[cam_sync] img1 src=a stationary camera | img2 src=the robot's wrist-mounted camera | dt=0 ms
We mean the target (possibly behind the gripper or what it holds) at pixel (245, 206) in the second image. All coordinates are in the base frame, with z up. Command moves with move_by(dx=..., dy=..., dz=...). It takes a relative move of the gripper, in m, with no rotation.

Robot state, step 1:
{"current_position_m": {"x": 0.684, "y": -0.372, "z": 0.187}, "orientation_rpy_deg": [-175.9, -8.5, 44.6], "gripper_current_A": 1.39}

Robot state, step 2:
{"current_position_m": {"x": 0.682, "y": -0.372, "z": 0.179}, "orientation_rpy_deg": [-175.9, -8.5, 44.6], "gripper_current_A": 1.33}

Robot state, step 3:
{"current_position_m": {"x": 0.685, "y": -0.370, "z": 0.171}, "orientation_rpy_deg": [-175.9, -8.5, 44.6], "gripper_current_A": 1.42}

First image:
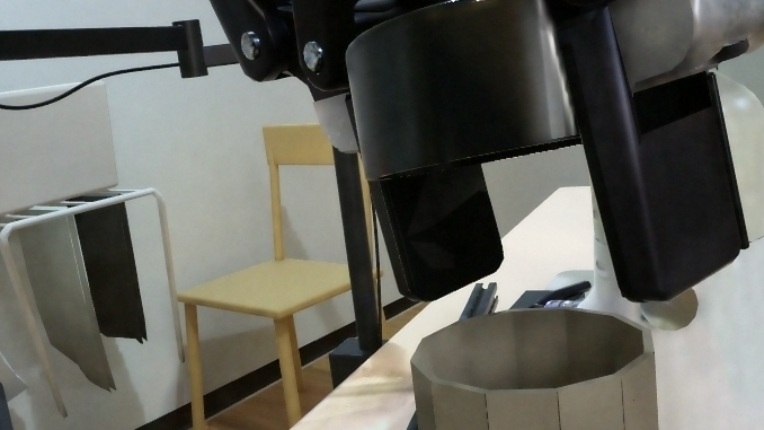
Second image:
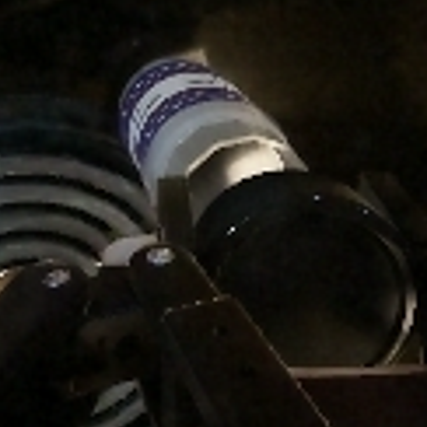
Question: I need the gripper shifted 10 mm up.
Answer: move_by(dx=0.000, dy=0.000, dz=0.010)
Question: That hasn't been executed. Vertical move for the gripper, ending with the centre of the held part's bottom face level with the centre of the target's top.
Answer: move_by(dx=0.000, dy=0.000, dz=-0.030)
